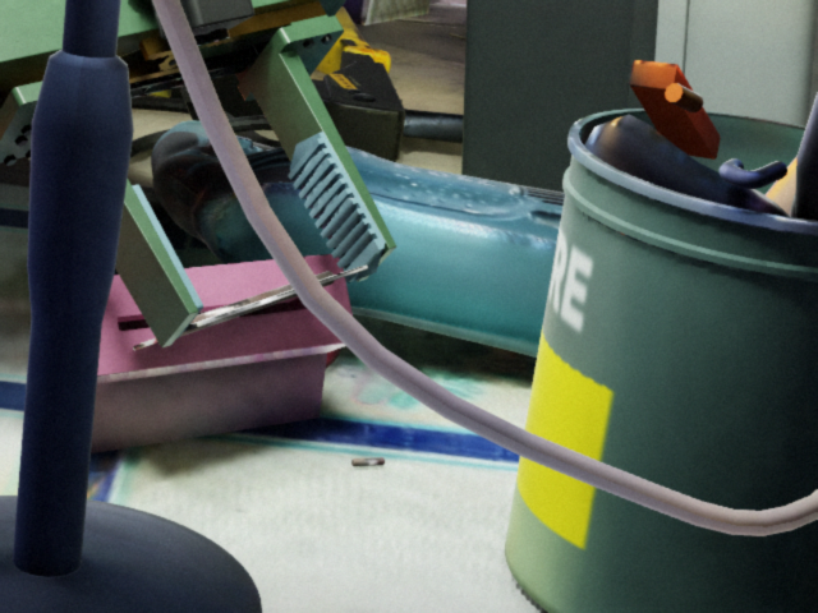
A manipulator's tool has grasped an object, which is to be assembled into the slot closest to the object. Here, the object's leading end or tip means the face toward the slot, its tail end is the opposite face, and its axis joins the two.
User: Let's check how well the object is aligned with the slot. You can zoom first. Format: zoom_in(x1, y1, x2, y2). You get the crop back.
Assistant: zoom_in(90, 140, 440, 490)
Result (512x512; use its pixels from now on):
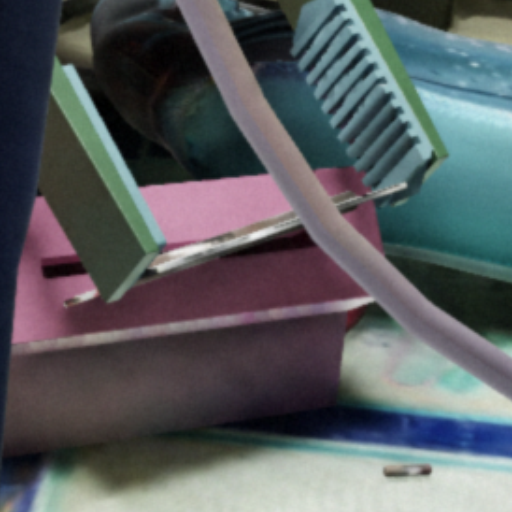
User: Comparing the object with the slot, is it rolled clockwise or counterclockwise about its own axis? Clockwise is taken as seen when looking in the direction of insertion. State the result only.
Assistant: counterclockwise
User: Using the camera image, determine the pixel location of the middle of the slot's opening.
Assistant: (185, 252)
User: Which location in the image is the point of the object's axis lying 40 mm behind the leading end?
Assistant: (279, 227)
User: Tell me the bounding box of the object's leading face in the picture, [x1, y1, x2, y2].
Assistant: [62, 223, 312, 302]
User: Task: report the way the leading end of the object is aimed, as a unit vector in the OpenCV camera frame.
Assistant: [-0.56, 0.20, 0.80]
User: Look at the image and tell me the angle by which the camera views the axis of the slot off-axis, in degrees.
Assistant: 31°
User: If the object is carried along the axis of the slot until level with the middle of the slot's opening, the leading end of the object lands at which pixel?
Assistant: (189, 262)
